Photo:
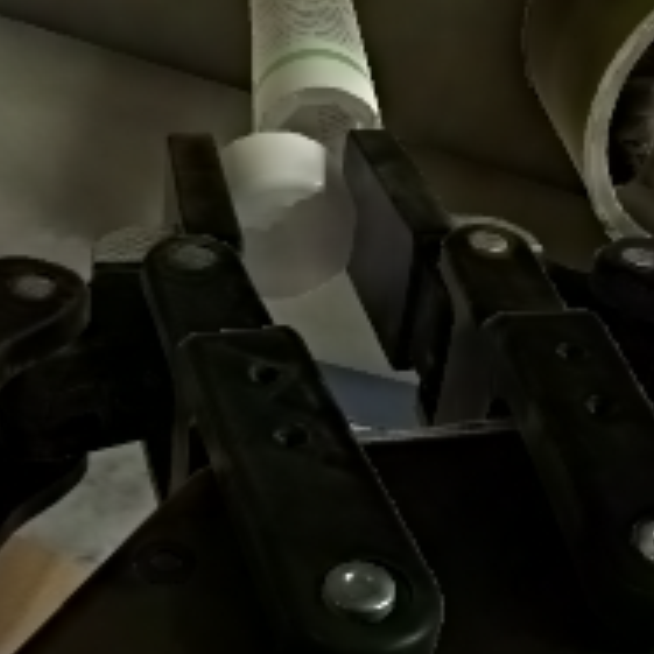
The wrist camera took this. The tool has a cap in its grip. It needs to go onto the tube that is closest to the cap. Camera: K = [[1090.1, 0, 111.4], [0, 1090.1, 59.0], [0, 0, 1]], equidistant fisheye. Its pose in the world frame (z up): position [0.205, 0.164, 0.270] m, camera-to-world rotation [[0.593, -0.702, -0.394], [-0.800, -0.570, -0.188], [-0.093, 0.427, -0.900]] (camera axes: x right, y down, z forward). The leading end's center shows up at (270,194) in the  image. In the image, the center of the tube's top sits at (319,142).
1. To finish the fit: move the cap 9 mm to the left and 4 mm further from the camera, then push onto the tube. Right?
Not yet. That move goes the wrong way. Swing the cap's rear end 6° to the left, pivoting on its leading end. Move the cap 9 mm to the right and 4 mm further from the camera. Then slide it straight on.
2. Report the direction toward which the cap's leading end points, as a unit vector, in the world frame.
[-0.07, 0.09, -0.99]
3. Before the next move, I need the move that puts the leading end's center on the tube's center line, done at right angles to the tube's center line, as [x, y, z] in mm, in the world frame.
[4.0, -9.2, 0.0]
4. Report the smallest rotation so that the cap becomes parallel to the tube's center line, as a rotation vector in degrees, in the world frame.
[-5, -4, 0]
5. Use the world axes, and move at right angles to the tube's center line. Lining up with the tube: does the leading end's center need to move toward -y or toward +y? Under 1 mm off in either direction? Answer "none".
-y
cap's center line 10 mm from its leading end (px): (279,229)
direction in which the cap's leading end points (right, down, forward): [-0.02, -0.43, 0.90]
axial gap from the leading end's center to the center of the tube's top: 22 mm
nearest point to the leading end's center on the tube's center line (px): (328,208)
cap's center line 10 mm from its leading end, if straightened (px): (272,229)
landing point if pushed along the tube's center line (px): (266,129)
